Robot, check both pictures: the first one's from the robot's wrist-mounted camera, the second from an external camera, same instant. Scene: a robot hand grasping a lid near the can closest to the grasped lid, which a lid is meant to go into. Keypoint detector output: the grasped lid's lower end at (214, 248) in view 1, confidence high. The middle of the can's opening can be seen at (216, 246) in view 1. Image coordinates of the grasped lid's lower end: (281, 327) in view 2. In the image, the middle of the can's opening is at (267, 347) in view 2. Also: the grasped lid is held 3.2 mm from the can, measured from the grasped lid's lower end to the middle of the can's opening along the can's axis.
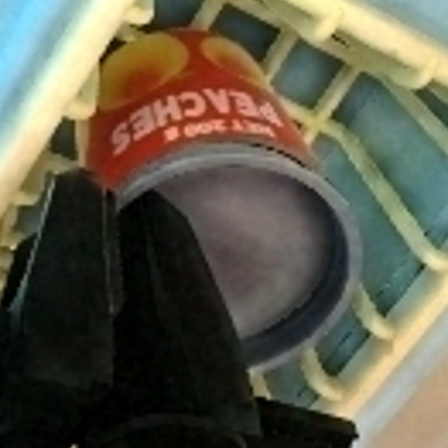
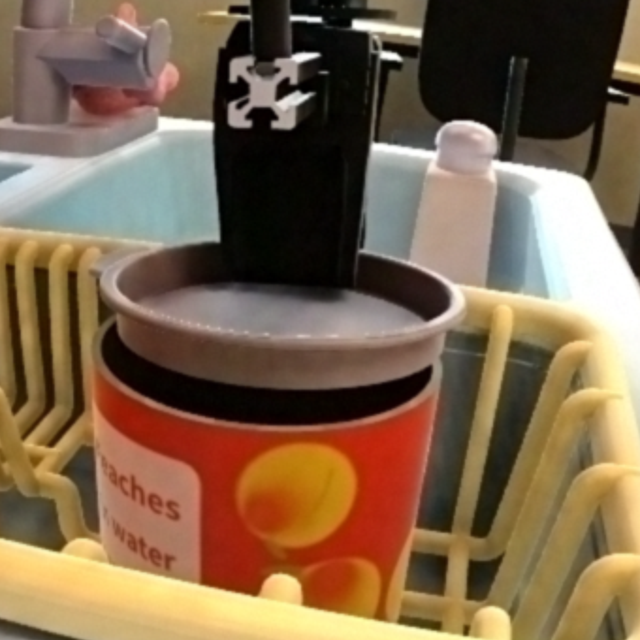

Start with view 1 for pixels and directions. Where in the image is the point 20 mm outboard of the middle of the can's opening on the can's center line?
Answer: (238, 315)
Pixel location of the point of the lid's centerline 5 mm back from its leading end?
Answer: (217, 264)
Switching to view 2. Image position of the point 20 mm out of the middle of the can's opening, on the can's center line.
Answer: (276, 240)
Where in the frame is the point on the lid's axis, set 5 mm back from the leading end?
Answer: (282, 301)
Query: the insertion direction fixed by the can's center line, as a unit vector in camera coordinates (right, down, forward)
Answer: [-0.14, 0.90, 0.41]
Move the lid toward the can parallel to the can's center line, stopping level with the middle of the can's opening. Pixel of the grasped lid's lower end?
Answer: (279, 343)
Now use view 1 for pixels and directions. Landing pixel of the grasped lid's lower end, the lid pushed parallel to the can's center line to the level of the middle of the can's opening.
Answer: (211, 238)
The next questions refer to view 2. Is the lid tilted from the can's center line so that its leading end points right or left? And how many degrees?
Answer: 1 deg right
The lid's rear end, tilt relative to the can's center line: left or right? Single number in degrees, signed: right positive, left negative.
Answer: -1
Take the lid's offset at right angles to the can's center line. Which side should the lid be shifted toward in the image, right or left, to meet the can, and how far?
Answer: Left, 2.2 mm
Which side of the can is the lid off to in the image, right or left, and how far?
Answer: Right, 2.2 mm
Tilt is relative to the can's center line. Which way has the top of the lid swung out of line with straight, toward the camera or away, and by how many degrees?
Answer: Away from the camera, 4°
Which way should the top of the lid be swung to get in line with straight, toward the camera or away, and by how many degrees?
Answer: Toward the camera, 4°
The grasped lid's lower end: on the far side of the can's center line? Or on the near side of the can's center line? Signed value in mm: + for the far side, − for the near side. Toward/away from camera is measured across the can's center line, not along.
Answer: 2.1
